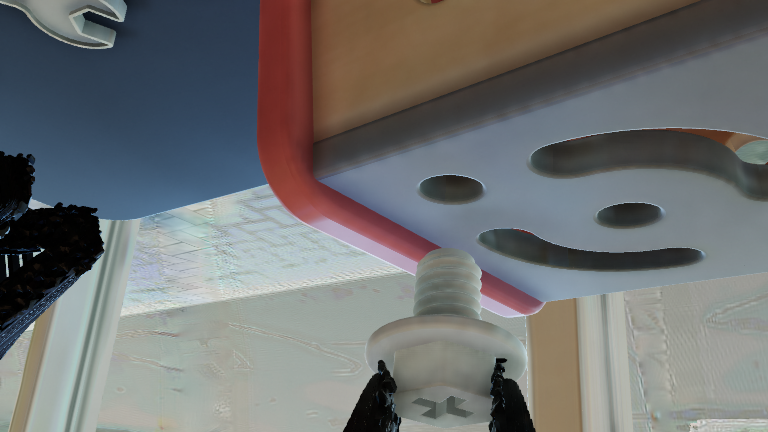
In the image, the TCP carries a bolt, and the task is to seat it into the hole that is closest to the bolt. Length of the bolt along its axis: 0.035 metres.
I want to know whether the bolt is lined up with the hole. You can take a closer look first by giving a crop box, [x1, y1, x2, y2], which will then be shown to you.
[230, 62, 600, 432]
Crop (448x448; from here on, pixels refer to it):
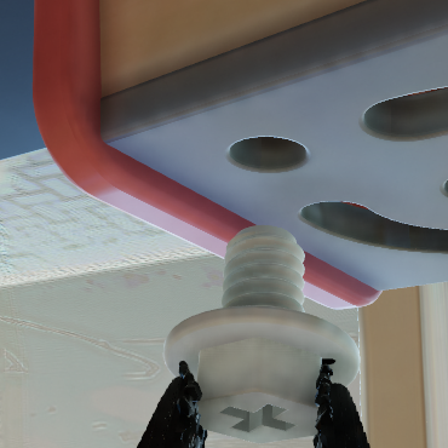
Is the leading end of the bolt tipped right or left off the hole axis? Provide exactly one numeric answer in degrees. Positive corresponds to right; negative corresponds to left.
1
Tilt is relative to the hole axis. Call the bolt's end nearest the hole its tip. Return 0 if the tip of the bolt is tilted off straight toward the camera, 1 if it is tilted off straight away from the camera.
1
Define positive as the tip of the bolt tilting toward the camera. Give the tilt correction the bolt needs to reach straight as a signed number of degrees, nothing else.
15
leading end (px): (263, 243)
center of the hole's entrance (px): (267, 154)
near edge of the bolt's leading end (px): (263, 223)
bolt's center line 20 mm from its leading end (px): (259, 337)
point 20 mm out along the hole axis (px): (265, 249)
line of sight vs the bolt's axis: 56 deg
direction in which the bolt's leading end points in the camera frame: [0.09, -0.79, 0.60]
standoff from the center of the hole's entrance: 18.9 mm
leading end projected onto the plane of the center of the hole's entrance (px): (265, 154)
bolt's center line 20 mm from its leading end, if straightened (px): (260, 347)
